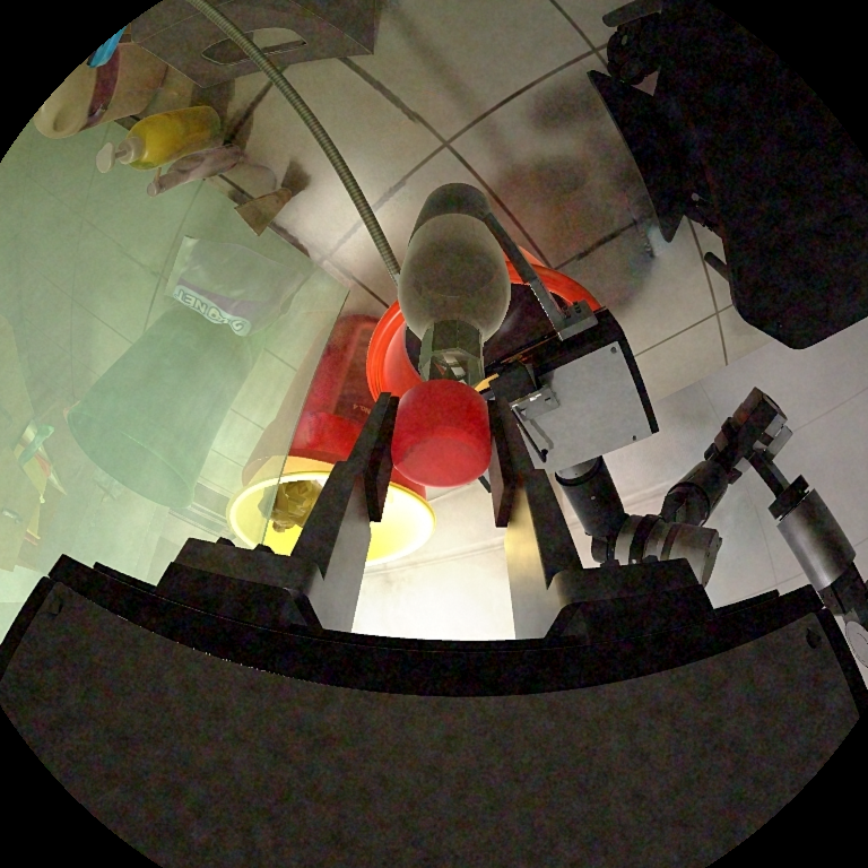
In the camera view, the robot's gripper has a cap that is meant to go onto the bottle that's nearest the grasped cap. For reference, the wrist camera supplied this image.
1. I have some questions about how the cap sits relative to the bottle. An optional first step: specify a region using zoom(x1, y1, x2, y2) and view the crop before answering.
zoom(370, 320, 560, 510)
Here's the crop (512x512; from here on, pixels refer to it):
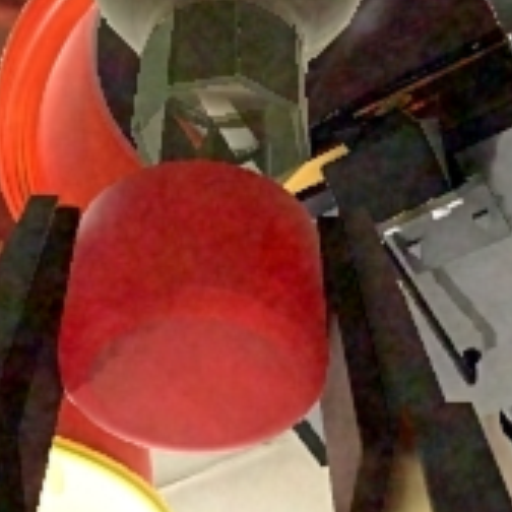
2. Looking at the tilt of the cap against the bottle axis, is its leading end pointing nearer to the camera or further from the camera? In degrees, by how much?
4° further
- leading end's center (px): [198, 246]
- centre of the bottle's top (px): [221, 145]
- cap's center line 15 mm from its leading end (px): [194, 333]
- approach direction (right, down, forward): [0.05, -0.78, 0.63]
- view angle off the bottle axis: 41°
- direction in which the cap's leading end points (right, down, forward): [0.05, -0.73, 0.68]
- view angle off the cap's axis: 43°
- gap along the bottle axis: 19.5 mm
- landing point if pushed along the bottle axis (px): [202, 146]
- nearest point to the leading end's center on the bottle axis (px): [218, 245]
